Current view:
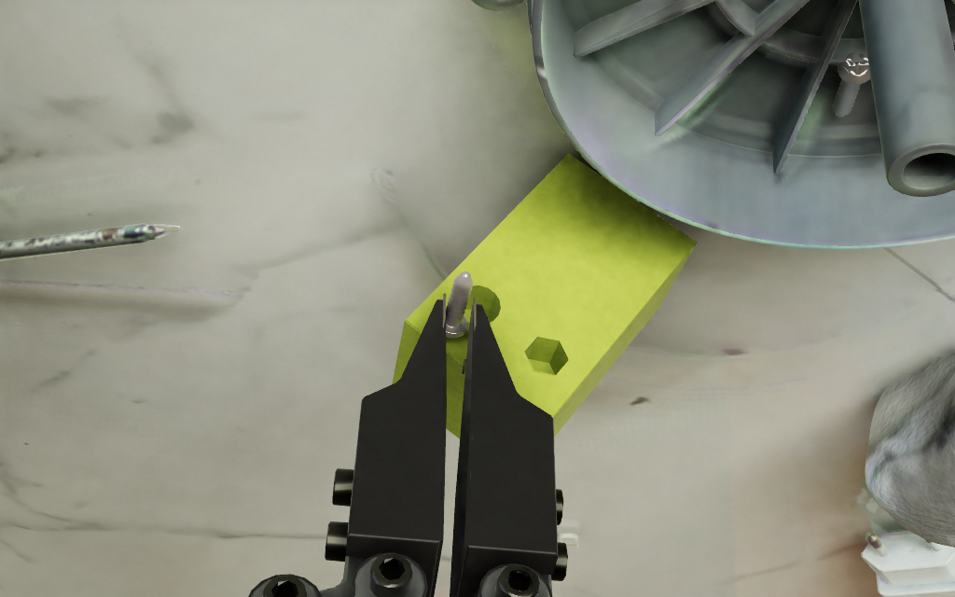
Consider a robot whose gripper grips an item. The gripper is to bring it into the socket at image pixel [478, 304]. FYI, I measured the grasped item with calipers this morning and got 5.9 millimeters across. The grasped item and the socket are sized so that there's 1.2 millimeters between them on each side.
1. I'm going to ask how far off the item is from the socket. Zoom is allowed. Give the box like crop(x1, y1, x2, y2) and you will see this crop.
crop(360, 230, 530, 400)
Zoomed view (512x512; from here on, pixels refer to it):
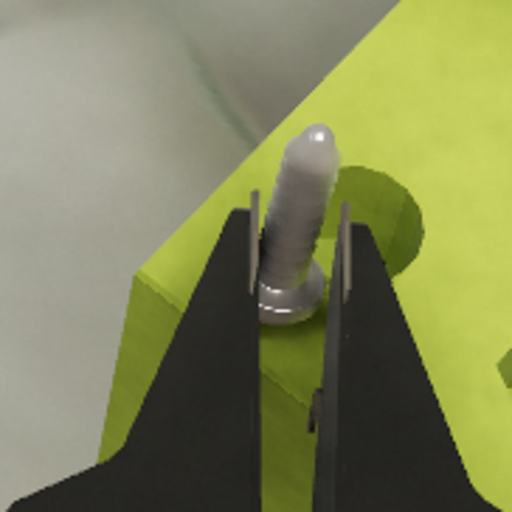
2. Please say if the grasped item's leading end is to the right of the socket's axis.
no
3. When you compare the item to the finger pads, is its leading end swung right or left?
left
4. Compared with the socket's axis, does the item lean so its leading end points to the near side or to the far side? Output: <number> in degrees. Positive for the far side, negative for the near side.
-13.5
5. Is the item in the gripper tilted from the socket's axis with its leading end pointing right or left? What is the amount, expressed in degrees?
left, 0.7°
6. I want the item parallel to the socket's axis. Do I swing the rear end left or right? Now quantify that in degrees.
left, 0.7°
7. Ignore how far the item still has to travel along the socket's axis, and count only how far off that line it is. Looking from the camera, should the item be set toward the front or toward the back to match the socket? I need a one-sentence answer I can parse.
It should be set toward the back.
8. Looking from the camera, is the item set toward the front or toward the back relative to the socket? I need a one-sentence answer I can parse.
It is set toward the front.
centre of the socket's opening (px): (356, 224)
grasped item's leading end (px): (270, 297)
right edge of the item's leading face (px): (318, 312)
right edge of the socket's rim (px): (423, 243)
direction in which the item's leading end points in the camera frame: [-0.21, 0.68, 0.70]
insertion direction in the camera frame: [-0.15, 0.50, 0.85]
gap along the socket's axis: 1.8 mm
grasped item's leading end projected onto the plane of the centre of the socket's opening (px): (267, 312)
